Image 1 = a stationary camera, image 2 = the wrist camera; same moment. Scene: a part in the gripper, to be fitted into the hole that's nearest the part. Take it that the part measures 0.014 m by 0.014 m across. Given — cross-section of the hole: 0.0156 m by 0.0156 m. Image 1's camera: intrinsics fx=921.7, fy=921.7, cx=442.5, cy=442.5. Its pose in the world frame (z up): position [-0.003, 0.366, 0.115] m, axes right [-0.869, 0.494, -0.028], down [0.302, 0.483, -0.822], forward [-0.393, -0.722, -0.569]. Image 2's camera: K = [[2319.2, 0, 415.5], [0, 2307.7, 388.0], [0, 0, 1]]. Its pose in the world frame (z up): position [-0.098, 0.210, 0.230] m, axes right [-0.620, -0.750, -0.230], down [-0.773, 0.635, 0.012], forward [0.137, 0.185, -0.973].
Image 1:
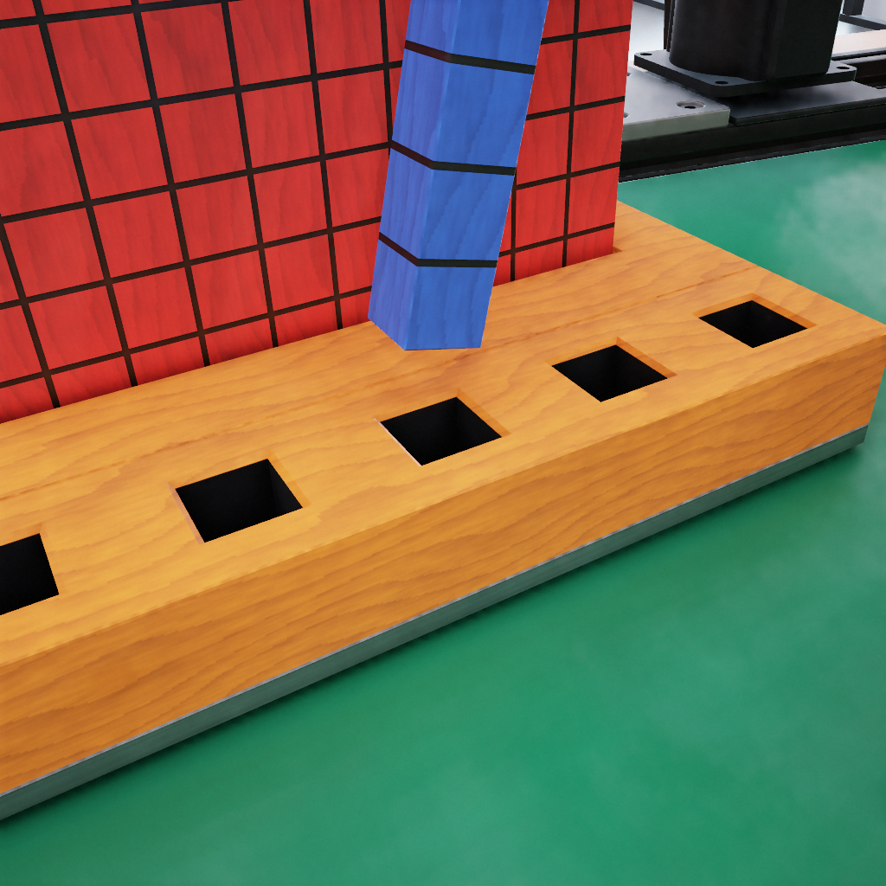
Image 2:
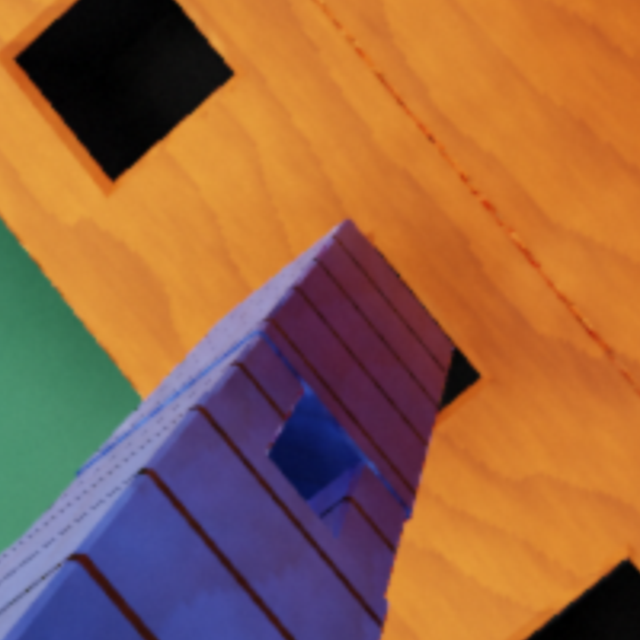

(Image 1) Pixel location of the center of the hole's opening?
(440, 424)
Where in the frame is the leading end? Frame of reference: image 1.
(423, 333)
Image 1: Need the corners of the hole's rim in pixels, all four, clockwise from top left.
(375, 416), (457, 389), (507, 433), (420, 463)
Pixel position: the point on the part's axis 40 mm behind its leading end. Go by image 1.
(466, 71)
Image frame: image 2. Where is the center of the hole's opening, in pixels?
(361, 365)
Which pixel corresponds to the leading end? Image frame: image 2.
(337, 333)
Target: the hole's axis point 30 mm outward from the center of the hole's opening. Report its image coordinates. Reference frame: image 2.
(262, 366)
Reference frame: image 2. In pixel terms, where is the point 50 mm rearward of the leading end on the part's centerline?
(264, 458)
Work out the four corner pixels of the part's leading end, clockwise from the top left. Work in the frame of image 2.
(218, 320), (349, 215), (456, 347), (325, 449)
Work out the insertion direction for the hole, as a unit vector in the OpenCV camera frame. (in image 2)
[0.23, -0.01, 0.97]
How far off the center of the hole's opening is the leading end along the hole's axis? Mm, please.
16.1 mm
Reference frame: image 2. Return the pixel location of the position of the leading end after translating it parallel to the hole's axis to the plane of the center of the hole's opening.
(384, 335)
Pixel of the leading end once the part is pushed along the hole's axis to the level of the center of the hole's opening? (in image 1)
(427, 416)
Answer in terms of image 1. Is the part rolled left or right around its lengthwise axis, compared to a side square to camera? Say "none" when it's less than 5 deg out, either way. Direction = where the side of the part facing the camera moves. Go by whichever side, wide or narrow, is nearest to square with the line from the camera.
Right
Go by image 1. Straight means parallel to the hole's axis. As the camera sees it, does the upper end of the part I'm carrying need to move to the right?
No
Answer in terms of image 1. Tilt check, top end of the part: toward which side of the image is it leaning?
Right
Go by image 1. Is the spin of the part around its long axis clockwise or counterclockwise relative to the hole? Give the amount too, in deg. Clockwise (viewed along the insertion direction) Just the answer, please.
Clockwise, 2 deg
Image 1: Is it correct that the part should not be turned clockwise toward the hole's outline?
Yes
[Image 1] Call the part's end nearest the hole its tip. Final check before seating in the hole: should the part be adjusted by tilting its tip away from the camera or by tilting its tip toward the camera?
It should be adjusted by tilting its tip 8° away from the camera.
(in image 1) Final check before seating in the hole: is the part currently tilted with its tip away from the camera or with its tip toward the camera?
It is tilted with its tip 8° toward the camera.
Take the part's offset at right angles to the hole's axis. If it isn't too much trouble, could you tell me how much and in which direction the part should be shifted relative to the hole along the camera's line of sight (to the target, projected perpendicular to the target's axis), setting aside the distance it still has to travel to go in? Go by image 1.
2.7 mm toward the camera
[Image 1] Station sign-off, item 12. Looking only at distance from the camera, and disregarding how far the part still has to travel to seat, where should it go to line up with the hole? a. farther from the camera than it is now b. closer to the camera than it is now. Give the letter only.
b
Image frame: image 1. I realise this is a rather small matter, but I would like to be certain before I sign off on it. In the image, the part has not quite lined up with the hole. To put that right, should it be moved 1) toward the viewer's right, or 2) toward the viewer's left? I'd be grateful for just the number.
1
